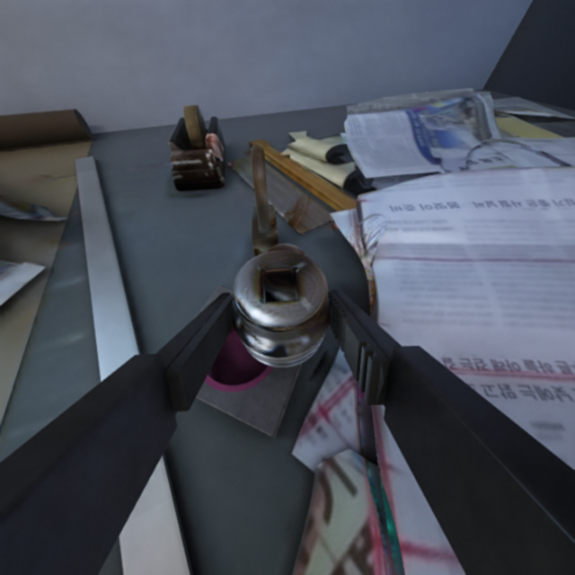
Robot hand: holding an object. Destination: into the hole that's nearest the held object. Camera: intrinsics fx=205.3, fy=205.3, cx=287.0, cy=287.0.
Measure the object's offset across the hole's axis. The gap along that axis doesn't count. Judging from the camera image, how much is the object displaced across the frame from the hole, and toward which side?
26.6 mm toward the right
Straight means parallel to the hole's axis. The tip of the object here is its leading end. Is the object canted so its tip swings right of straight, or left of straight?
Right
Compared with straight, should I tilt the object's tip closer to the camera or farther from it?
Closer to the camera.
